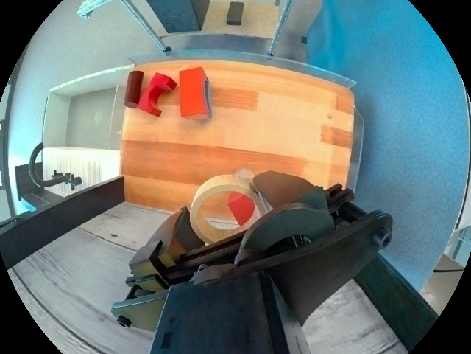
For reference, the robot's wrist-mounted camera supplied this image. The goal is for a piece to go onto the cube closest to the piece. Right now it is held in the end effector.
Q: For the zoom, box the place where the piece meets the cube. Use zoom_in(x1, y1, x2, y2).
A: zoom_in(160, 140, 300, 280)
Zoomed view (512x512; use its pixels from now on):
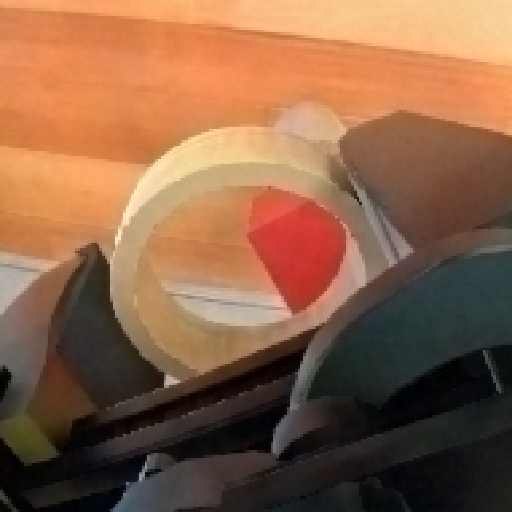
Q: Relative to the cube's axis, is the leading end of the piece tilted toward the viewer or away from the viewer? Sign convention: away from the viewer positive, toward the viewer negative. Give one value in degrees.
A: -10
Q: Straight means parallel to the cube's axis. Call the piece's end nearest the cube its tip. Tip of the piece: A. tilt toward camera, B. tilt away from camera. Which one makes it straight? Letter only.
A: B
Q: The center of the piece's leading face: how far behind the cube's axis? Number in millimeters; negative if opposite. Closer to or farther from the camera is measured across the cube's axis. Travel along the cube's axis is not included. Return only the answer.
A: -16
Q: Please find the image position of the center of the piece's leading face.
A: x=247, y=243
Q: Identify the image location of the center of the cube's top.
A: x=334, y=261
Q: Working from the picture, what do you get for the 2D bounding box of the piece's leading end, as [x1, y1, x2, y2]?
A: [124, 125, 368, 341]
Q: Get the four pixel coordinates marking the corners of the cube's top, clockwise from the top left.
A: x=243, y=235, x=364, y=172, x=421, y=283, x=306, y=341
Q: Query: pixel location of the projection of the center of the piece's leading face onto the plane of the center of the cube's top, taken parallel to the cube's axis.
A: x=255, y=194
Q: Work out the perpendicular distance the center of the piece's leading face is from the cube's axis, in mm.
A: 23
